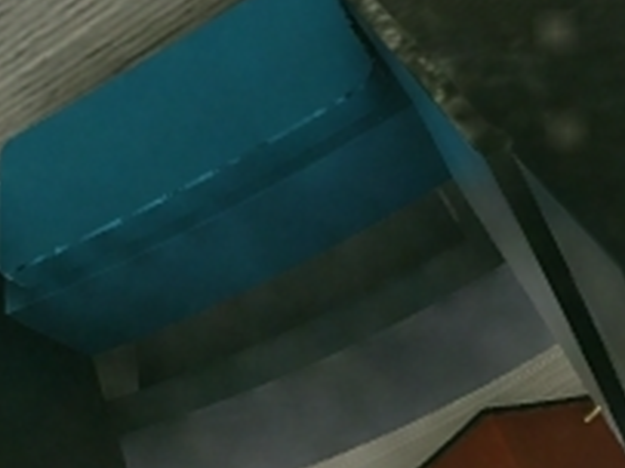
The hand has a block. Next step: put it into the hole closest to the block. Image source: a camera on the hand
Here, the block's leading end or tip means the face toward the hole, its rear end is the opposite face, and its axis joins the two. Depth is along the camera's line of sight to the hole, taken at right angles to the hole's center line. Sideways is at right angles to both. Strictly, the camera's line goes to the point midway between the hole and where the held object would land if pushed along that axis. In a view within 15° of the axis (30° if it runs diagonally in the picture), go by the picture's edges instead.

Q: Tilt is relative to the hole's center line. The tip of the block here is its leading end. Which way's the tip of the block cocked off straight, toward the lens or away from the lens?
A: Away
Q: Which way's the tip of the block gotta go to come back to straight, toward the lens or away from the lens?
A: Toward
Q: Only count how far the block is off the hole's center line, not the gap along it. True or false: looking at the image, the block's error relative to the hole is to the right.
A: True
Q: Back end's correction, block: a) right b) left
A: a
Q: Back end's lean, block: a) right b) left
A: b
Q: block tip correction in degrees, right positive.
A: -6
